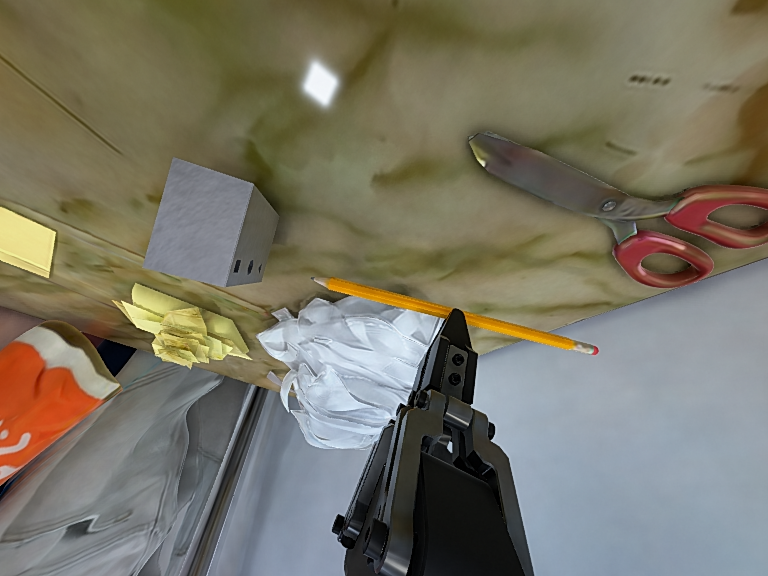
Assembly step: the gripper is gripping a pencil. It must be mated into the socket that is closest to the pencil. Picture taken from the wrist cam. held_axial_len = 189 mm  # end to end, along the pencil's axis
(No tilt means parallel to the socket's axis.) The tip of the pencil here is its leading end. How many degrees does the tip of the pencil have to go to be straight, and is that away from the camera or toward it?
7°, toward the camera
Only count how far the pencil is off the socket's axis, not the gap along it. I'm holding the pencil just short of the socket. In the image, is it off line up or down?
up
